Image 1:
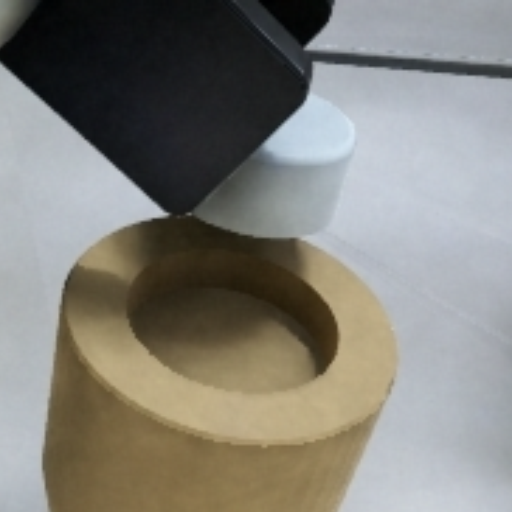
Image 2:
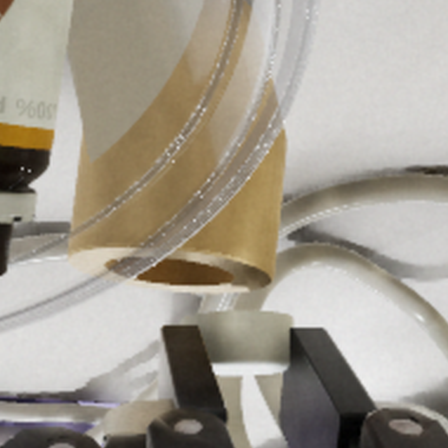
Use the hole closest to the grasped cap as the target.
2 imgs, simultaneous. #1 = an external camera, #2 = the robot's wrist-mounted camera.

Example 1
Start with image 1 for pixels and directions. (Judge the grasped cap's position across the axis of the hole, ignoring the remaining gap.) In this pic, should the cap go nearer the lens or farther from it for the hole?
Nearer
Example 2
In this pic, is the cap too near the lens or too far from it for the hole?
Too far
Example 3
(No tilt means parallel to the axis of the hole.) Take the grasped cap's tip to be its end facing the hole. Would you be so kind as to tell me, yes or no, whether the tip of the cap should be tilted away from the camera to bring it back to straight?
Yes
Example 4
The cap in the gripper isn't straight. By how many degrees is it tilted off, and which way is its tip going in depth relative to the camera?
6°, tip toward the camera
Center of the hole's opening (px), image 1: [233, 317]
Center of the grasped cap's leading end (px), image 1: [250, 192]
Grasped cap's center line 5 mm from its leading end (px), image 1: [258, 154]
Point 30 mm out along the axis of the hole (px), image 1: [295, 87]
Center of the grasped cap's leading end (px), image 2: [236, 319]
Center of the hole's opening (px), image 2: [169, 272]
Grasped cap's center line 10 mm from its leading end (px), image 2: [237, 370]
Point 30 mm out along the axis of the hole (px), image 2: [152, 422]
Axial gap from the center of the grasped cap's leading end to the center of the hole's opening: 8.1 mm
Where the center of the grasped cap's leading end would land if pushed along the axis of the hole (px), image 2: [241, 279]
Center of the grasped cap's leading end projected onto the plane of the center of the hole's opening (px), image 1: [236, 246]
